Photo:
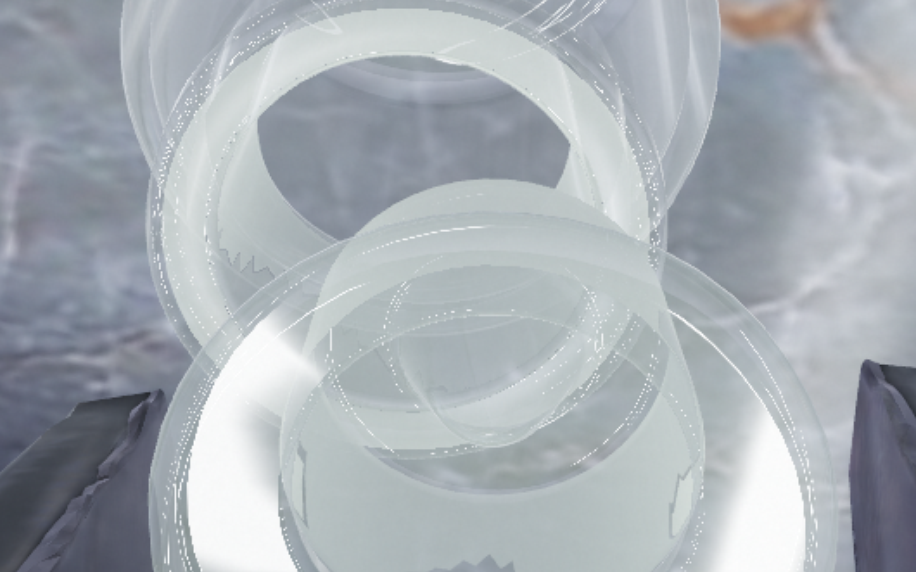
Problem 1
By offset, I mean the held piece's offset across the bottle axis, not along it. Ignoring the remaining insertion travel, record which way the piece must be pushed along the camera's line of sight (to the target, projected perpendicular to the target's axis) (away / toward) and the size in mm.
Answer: Toward, 3.1 mm

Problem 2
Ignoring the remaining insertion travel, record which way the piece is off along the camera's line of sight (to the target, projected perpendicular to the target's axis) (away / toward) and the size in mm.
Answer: Away, 3.1 mm

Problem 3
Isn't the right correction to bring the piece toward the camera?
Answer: Yes

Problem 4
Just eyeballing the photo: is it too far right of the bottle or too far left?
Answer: It's too far right.
